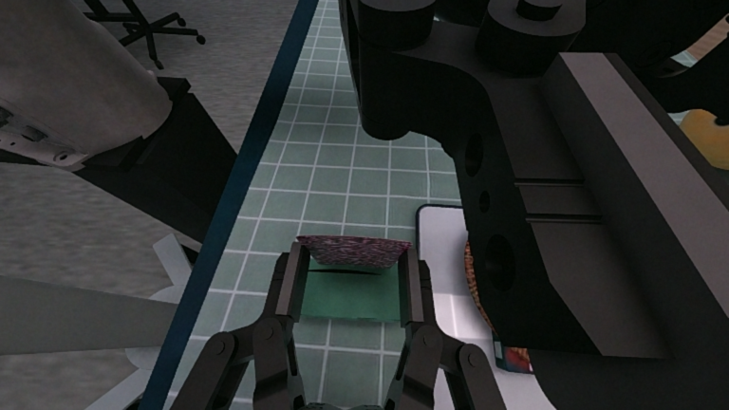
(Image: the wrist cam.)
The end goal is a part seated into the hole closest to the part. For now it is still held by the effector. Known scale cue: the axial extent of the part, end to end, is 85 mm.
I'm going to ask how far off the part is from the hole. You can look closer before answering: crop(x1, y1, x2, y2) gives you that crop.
crop(280, 130, 460, 310)
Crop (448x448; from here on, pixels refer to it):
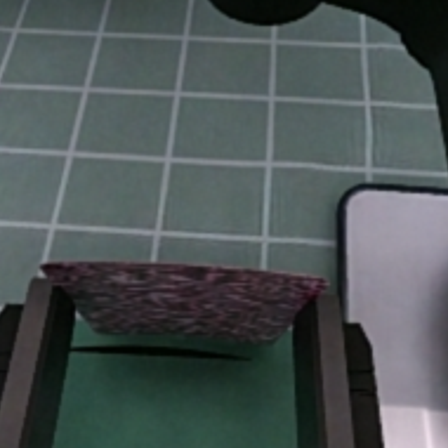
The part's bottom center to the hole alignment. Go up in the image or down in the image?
Down
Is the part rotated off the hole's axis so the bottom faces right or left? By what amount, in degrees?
Left, 2.8°
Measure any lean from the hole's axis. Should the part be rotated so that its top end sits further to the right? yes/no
no
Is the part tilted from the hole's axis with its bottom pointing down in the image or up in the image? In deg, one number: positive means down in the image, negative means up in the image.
-5.7
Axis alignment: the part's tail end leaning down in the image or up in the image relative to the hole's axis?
Down
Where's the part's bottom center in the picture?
[185, 338]
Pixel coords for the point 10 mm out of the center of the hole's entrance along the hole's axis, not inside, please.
[146, 343]
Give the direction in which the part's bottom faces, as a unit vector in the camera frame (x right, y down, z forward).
[-0.04, 0.39, 0.92]
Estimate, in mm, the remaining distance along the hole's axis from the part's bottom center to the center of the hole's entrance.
Hard to tell from nearly end-on: about 0 to 9 mm. A look from the side would help.
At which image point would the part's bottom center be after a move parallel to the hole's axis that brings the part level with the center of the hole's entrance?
[185, 341]
